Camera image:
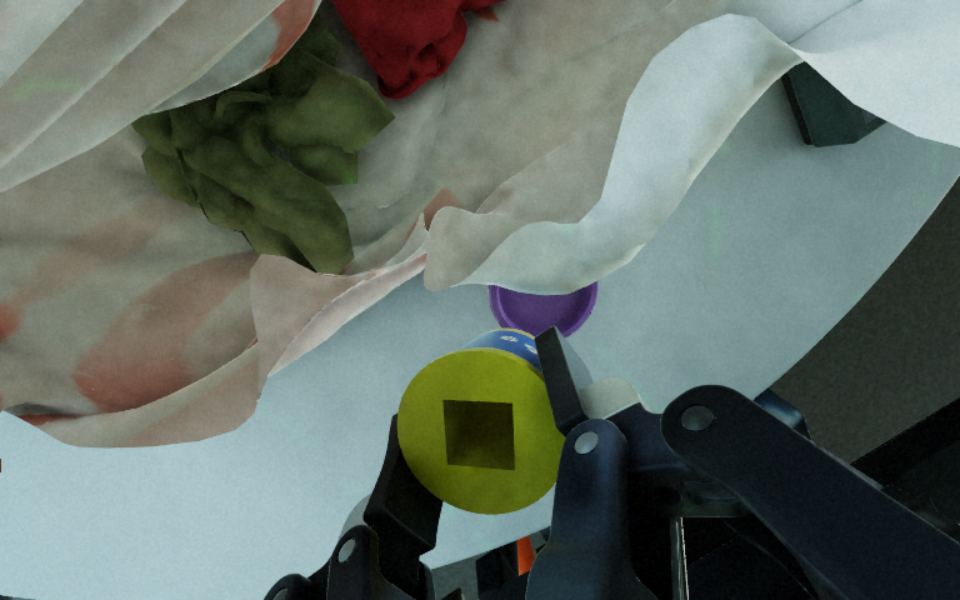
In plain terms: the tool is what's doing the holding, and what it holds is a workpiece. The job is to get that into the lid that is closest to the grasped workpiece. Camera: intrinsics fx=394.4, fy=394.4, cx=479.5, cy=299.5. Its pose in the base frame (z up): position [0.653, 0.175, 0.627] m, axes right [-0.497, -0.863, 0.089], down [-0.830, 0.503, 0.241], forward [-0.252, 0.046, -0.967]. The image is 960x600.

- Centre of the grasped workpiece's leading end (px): [508, 375]
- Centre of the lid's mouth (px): [544, 291]
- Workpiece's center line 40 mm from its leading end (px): [488, 427]
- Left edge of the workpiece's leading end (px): [459, 371]
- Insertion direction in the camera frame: [-0.09, -0.24, 0.97]
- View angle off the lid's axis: 19°
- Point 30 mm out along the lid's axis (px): [564, 308]
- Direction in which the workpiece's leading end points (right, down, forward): [0.21, -0.19, 0.96]
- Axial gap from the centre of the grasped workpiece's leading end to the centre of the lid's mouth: 32 mm
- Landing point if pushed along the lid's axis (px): [497, 345]
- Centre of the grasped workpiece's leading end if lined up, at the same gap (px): [566, 310]
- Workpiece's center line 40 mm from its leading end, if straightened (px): [530, 434]
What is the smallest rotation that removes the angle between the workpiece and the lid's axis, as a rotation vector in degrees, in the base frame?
[14, -11, 0]
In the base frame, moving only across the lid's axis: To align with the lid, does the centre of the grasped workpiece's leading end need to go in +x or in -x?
+x
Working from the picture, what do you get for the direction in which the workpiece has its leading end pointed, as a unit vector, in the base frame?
[-0.19, -0.23, -0.95]
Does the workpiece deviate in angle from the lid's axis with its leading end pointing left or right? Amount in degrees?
Right, 17°
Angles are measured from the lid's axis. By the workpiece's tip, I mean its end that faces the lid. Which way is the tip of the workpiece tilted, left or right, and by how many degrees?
Right, 17 degrees
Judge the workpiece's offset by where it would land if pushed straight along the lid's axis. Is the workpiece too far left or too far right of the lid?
left
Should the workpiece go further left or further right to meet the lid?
right
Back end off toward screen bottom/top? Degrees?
Toward screen top, 3°
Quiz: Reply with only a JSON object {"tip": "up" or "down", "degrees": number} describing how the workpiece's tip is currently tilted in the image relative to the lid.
{"tip": "down", "degrees": 3}
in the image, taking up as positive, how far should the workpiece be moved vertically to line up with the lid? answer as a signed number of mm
+25 mm
